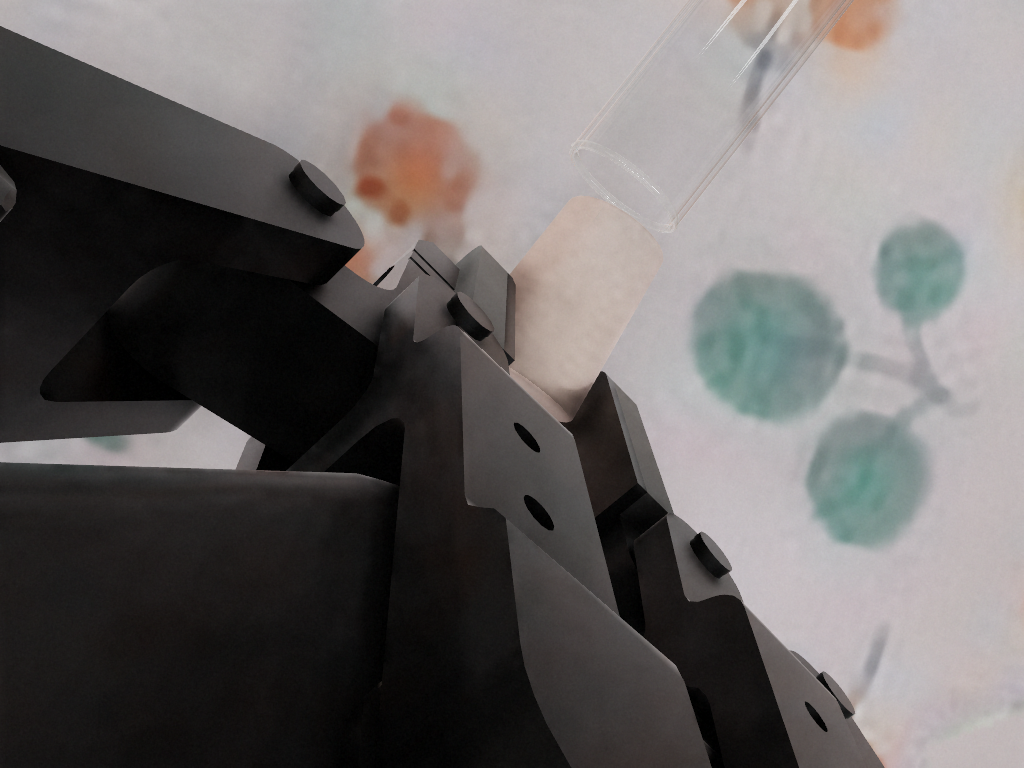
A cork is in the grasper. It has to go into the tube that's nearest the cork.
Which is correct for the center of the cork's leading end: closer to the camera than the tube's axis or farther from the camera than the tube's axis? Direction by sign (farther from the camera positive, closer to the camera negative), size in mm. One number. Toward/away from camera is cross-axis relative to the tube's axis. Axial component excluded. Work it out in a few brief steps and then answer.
Leading end at (617, 229), tube at (621, 190)
Gap along the axis ≈ 6.1 mm
Pushed straight in, it lands at (643, 196)
Its miss has a component of 8.8 px closer to the camera
Scale that way ≈ 2.02 px/mm
Offset = 8.8 / 2.02 = 4.4 mm
Answer: -4.4

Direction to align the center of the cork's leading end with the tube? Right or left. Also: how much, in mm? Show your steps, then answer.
Leading end at (617, 229), tube at (621, 190)
Gap along the axis ≈ 6.1 mm
Pushed straight in, it lands at (643, 196)
Its miss has a component of 21.0 px right
Scale that way ≈ 6.91 px/mm
Offset = 21.0 / 6.91 = 3.0 mm
Answer: 3.0 mm left

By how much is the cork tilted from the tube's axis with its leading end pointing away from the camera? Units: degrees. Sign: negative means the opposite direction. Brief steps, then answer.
Leading end at (617, 229)
20 mm back along its center line: (539, 343)
If it were straight, that would be at (530, 340)
The difference has a component of 1.7 px closer to the camera
At about 0.79 px/mm, that's 1.7 / 0.79 = 2.2 mm
Its back end leans asin(2.2 / 20) = 6° that way, so its leading end points farther from the camera
Answer: 6

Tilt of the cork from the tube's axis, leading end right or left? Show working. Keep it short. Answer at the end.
Leading end at (617, 229)
20 mm back along its center line: (539, 343)
If it were straight, that would be at (530, 340)
The difference has a component of 9.1 px right
At about 7.15 px/mm, that's 9.1 / 7.15 = 1.3 mm
Its back end leans asin(1.3 / 20) = 4° that way, so its leading end points left
Answer: left

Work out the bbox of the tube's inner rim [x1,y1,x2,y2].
[574, 151, 668, 228]

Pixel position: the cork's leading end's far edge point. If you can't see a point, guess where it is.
(605, 244)

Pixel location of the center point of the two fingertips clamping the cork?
(504, 387)
